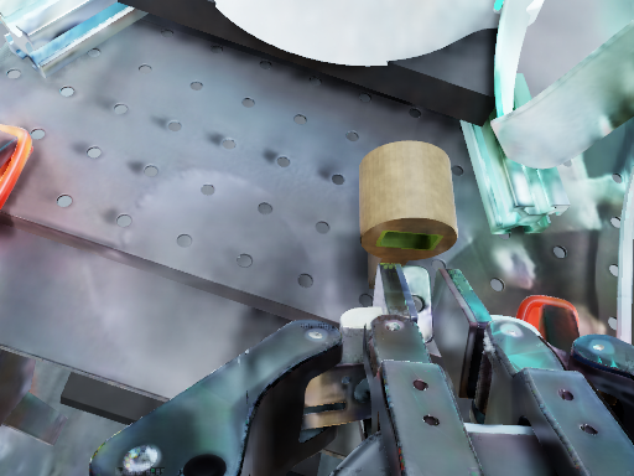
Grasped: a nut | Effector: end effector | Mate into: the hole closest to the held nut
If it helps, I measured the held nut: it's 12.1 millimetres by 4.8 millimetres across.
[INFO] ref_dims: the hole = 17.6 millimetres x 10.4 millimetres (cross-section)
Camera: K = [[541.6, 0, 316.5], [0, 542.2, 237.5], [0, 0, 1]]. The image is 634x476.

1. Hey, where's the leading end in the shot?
(410, 267)
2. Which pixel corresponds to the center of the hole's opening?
(408, 240)
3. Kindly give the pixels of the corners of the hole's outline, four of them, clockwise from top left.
(386, 231), (439, 236), (429, 249), (378, 245)
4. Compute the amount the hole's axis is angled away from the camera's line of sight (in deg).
63°
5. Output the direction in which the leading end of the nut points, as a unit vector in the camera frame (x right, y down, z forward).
[0.00, -0.93, 0.37]
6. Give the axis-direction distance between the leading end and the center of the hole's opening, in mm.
8.5 mm
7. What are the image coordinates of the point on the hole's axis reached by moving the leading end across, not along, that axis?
(410, 264)
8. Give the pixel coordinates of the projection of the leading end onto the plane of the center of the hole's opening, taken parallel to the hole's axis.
(408, 244)
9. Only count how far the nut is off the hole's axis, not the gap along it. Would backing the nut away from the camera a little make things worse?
Yes
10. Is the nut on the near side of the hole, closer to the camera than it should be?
No
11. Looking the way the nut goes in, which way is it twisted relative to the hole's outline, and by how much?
Counterclockwise, 14°
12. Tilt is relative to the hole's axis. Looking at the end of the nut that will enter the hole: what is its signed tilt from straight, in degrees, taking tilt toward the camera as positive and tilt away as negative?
6°
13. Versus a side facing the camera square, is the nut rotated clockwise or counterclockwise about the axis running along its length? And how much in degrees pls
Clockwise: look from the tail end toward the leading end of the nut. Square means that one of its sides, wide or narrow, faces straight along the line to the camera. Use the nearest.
clockwise, 5°
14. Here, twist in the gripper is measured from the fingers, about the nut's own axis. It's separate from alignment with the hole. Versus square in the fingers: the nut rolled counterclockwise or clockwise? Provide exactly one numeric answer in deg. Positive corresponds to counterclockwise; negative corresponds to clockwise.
7
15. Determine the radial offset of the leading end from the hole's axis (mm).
2.3 mm
